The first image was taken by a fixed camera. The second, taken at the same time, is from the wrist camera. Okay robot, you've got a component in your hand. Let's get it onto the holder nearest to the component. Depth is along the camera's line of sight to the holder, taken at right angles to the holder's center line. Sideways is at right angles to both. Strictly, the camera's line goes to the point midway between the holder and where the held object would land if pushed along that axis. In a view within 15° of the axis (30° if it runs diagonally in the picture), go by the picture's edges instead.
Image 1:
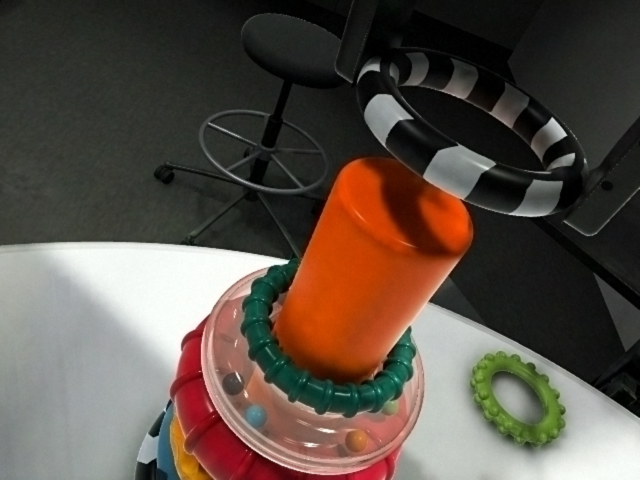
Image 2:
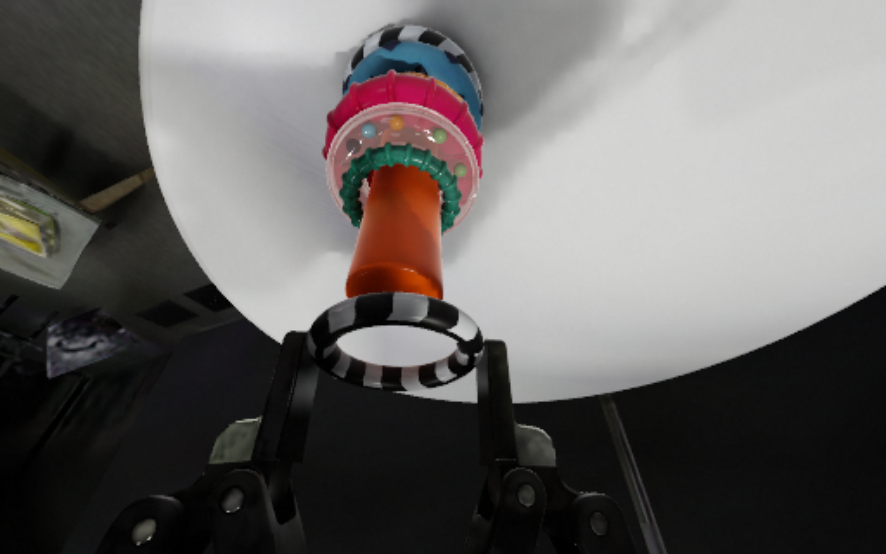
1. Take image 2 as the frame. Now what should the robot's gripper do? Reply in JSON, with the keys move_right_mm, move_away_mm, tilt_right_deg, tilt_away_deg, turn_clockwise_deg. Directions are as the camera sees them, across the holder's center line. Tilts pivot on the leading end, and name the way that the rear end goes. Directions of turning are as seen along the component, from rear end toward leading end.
{"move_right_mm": -3.3, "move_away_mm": 4.5, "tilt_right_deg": 0, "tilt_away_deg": 0, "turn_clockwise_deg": 0}
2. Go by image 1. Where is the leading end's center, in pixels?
[462, 141]
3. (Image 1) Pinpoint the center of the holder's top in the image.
[410, 197]
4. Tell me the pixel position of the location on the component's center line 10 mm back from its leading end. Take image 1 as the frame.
[483, 107]
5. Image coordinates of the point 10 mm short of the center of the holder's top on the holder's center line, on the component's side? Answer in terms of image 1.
[426, 168]
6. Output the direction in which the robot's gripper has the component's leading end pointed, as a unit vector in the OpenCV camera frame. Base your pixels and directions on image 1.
[-0.33, 0.69, 0.64]
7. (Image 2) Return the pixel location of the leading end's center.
[399, 336]
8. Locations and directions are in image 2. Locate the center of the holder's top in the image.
[394, 300]
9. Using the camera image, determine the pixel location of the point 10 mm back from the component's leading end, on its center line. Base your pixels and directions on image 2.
[397, 362]
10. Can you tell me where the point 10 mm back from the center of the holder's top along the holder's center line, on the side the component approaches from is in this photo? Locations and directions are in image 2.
[392, 320]
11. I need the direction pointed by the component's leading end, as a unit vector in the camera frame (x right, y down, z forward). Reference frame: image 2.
[-0.02, -0.76, 0.64]
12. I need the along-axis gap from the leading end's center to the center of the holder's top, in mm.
19 mm
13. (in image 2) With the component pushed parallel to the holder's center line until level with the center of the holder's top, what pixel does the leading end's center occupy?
[403, 294]
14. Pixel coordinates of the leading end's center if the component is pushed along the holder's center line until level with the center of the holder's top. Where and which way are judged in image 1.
[427, 199]
